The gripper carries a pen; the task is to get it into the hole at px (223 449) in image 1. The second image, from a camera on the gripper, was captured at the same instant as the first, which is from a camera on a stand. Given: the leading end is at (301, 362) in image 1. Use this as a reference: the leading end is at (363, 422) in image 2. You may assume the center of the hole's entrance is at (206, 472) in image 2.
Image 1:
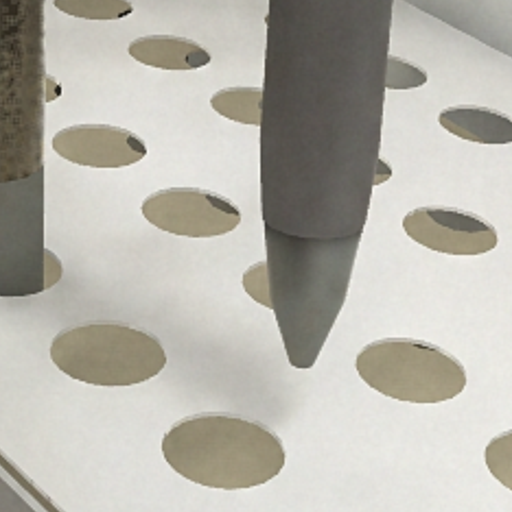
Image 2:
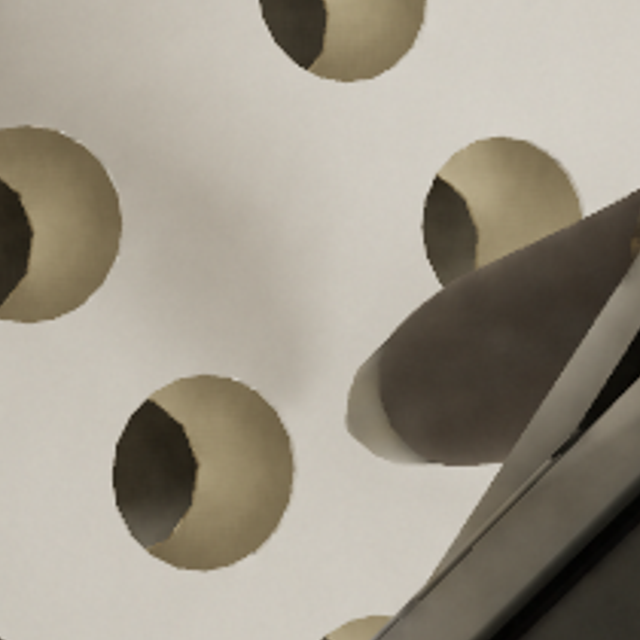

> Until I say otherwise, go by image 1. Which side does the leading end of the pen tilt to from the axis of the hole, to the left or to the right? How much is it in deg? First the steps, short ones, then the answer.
Leading end at (301, 362)
20 mm back along its center line: (317, 166)
If it were straight, that would be at (332, 178)
The difference has a component of 15.5 px to the left
At about 11.24 px/mm, that's 15.5 / 11.24 = 1.4 mm
Its tail end leans asin(1.4 / 20) = 4° that way, so its leading end points to the right
Answer: Right, 4°

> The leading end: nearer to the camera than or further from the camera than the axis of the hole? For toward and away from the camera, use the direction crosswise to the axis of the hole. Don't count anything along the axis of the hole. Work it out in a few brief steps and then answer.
Image 1: leading end at (301, 362), hole at (223, 449)
Image 2: leading end at (363, 422), hole at (206, 472)
Let g be the gap along the axis, d the offset away from image 1's camera, and s the offset to the right in image 1
s ≈ 6.1 mm
In image 1 it looks 9.1 mm out along the axis: 0.79 g + 0.61 d - 0.02 s = 9.1
In image 2 it looks -2.6 mm across the axis (down is positive): -0.99 d + 0.16 s = -2.6
Solving: g = 8.9 mm, d = 3.6 mm
Answer: Further

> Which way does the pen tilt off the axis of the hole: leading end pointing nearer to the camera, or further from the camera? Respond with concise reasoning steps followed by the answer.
Leading end at (301, 362)
20 mm back along its center line: (317, 166)
If it were straight, that would be at (332, 178)
The difference has a component of 11.6 px further from the camera
At about 5.19 px/mm, that's 11.6 / 5.19 = 2.2 mm
Its tail end leans asin(2.2 / 20) = 6° that way, so its leading end points nearer to the camera
Answer: Nearer
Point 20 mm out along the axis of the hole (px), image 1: (248, 273)
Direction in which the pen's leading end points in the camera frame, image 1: [-0.08, 0.91, 0.41]
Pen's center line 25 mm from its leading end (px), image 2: (527, 353)
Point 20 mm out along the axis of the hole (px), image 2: (336, 467)
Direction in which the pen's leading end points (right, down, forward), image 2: [-0.49, 0.28, 0.83]
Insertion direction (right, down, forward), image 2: [-0.54, 0.16, 0.82]
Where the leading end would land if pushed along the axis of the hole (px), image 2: (306, 425)
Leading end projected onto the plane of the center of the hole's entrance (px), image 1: (289, 436)

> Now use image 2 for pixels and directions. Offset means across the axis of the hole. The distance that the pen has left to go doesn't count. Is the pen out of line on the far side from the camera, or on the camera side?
On the far side from the camera, 6.6 mm.
